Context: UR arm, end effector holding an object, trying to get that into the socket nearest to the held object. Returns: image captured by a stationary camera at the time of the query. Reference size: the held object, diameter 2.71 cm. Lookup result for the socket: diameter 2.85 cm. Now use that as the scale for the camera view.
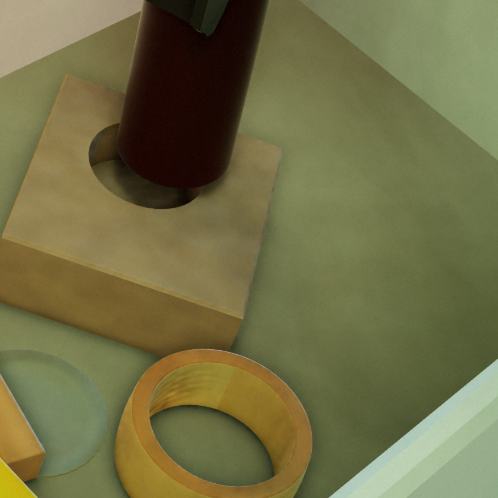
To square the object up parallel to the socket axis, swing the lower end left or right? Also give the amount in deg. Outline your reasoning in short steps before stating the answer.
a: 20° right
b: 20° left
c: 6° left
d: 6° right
Lower end at (173,150)
30 mm back along its center line: (195,50)
If it were straight, that would be at (208,57)
The difference has a component of 14.4 px left
At about 4.47 px/mm, that's 14.4 / 4.47 = 3.2 mm
Its upper end leans asin(3.2 / 30) = 6° that way, so its lower end points right
Final answer: c
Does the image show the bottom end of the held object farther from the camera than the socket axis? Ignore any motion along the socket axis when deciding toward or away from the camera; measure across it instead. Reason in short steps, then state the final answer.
Lower end at (173,150), socket at (147,164)
Gap along the axis ≈ 5.5 mm
Pushed straight in, it lands at (167,167)
Its miss has a component of 4.4 px farther from the camera
Scale that way ≈ 2.87 px/mm
Offset = 4.4 / 2.87 = 1.5 mm
Final answer: yes
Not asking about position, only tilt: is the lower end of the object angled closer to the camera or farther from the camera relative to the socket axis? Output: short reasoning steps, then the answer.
If it were straight, the object would be seen about 48° from end-on
It's seen about 50° from end-on
Its upper end leans 50 - 48 = 2° farther from the camera, so its lower end points closer to the camera
Final answer: closer
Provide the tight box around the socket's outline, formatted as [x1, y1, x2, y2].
[88, 121, 205, 208]
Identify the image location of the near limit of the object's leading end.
(160,186)
